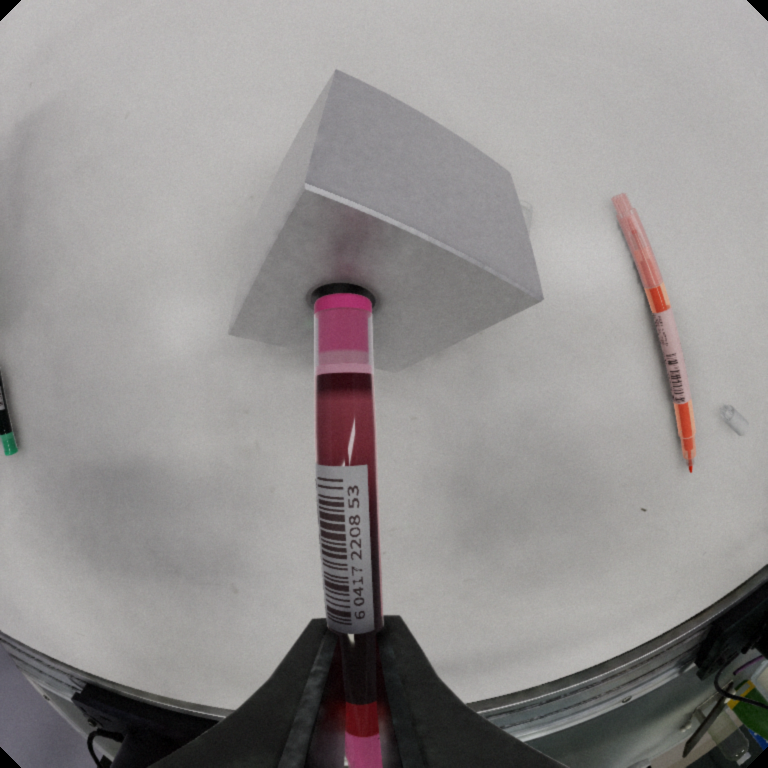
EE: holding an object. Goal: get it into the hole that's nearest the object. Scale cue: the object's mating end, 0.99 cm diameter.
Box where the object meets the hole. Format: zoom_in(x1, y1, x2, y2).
zoom_in(220, 210, 540, 530)
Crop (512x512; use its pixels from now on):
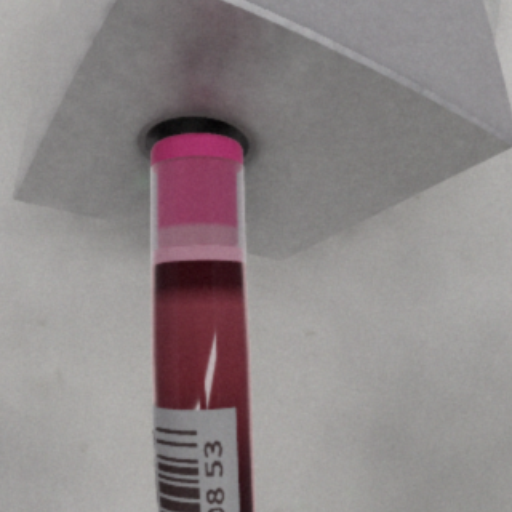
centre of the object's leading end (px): (196, 145)
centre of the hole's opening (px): (196, 145)
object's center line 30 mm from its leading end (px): (203, 430)
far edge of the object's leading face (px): (195, 157)
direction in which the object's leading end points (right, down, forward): [-0.03, -1.00, 0.07]
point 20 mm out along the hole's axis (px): (185, 314)
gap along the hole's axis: 2.6 mm
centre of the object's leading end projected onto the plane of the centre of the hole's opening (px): (198, 125)
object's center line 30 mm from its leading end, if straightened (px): (180, 435)
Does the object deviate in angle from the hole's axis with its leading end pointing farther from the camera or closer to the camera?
closer
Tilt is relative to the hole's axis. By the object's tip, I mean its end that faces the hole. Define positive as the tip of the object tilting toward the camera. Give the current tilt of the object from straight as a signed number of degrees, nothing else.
13.7
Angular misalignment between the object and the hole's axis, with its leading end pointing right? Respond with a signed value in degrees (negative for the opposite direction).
-4.4
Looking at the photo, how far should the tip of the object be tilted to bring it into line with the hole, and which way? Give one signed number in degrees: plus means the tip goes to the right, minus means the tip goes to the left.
4.4°
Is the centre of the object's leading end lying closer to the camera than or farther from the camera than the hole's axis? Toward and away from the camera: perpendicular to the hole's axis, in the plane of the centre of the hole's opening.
closer
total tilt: 14.3°
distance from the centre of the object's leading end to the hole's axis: 4.4 mm
